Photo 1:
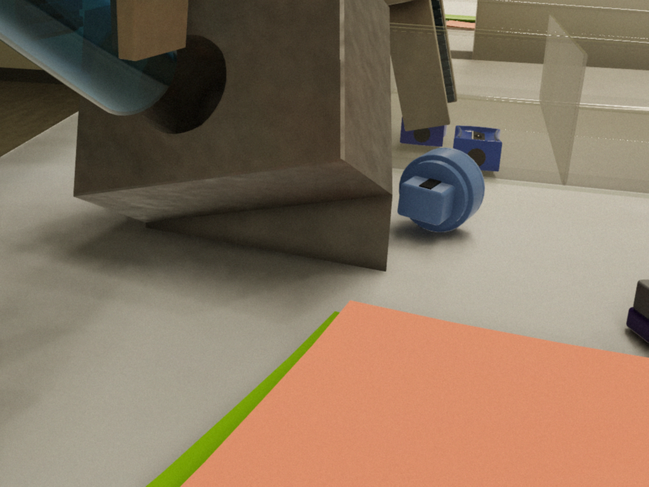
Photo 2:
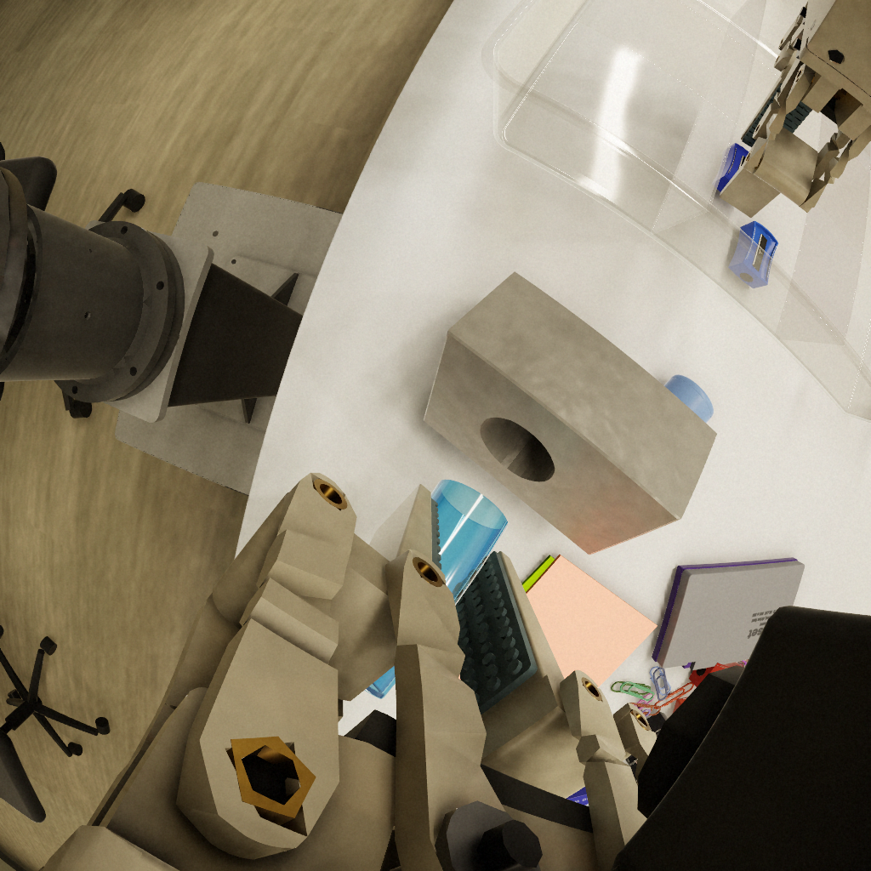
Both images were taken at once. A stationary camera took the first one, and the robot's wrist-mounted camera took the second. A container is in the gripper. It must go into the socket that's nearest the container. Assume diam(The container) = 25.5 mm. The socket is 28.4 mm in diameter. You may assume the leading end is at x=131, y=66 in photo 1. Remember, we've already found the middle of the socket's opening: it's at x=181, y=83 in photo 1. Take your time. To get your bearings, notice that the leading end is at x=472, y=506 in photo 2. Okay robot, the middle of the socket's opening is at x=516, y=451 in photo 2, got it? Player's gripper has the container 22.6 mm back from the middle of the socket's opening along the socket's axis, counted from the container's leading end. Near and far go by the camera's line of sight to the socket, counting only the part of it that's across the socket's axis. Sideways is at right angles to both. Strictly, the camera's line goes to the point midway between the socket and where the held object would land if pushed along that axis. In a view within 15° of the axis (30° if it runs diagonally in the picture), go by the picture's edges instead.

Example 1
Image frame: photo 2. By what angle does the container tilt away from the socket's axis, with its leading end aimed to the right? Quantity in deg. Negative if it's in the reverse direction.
-5

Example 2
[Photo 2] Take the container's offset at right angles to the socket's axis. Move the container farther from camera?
No

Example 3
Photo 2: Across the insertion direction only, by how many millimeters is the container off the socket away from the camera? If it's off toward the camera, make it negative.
+4.0 mm
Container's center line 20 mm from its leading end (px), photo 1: x=85, y=32
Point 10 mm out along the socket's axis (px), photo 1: x=160, y=70
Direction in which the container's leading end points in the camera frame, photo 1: [0.32, 0.20, 0.92]
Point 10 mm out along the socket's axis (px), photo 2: x=498, y=473
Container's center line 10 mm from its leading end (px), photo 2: x=454, y=531
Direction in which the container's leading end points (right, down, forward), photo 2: [0.56, -0.72, 0.41]
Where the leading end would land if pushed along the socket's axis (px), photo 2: x=512, y=455
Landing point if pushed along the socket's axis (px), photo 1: x=181, y=97

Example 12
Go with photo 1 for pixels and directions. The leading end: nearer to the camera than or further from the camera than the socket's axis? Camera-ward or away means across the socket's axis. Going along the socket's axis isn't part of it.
Nearer

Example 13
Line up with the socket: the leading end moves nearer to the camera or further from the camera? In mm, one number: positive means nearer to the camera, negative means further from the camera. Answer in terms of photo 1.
-2.5

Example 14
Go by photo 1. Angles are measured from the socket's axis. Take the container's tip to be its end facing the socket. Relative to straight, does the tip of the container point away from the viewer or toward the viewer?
away

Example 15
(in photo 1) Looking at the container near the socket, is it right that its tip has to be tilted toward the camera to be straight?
Yes
